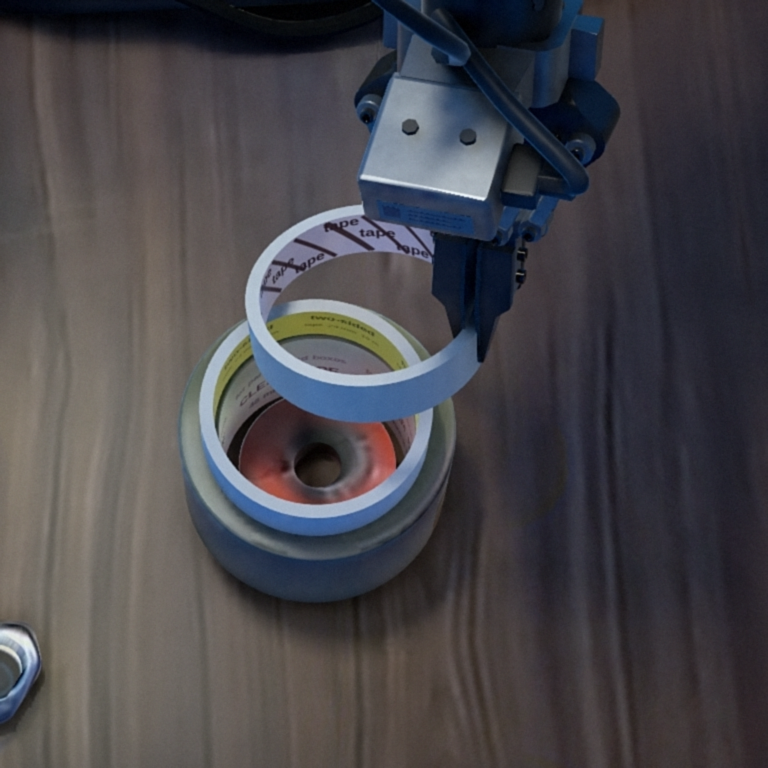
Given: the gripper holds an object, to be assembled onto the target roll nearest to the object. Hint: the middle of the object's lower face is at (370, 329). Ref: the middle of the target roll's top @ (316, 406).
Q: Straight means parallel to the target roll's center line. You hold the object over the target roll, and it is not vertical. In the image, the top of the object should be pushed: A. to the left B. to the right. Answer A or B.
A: B
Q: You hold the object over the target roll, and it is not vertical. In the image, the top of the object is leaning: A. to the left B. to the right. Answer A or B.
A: A
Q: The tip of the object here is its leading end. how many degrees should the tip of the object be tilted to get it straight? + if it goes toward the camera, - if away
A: -18°
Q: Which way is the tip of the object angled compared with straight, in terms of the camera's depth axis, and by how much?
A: Toward the camera, 18°
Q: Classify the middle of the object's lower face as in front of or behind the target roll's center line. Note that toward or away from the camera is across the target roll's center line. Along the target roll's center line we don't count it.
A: Behind
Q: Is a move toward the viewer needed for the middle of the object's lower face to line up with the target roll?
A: Yes
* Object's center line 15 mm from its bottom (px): (368, 303)
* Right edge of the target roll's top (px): (433, 414)
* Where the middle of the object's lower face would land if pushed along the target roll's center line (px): (368, 349)
